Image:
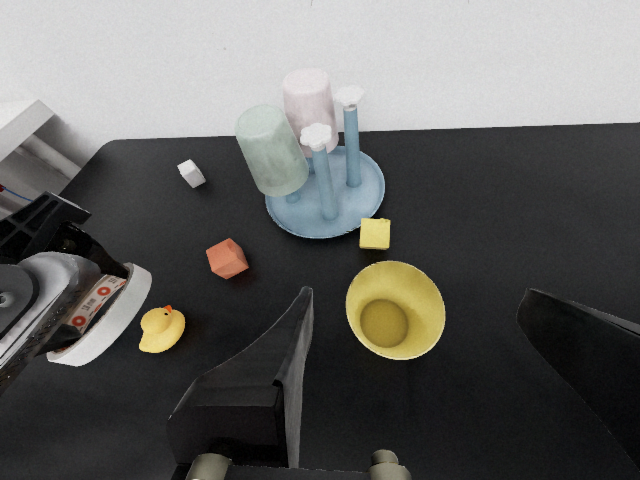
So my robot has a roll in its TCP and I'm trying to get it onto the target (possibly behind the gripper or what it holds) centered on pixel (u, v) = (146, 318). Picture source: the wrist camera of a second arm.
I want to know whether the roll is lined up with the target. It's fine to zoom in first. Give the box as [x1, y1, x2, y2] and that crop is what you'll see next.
[20, 200, 210, 390]
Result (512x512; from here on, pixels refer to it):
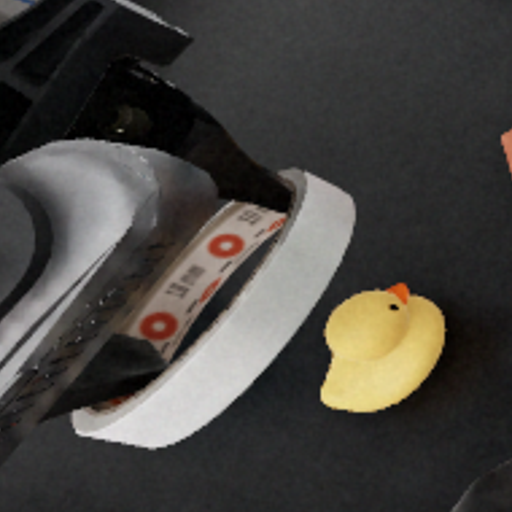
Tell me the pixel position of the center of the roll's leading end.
(254, 303)
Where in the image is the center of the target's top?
(342, 319)
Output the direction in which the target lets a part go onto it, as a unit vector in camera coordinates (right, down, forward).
[0.15, 0.48, 0.86]
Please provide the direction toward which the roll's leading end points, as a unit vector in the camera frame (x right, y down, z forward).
[0.45, 0.59, 0.67]
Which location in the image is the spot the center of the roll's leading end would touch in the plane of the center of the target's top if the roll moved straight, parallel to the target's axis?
(344, 323)
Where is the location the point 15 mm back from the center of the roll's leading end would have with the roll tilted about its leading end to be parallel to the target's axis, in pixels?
(211, 294)
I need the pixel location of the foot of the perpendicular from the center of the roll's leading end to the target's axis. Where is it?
(251, 299)
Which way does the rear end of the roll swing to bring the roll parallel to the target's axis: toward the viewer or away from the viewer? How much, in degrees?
Toward, 20°
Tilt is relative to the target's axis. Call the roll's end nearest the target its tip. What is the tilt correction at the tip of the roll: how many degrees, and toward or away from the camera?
20° away from the camera
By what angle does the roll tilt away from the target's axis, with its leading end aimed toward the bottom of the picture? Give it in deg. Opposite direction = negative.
+7
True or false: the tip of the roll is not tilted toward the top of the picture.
True
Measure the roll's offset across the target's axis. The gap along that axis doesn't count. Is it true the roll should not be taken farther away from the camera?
No
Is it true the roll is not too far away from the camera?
Yes
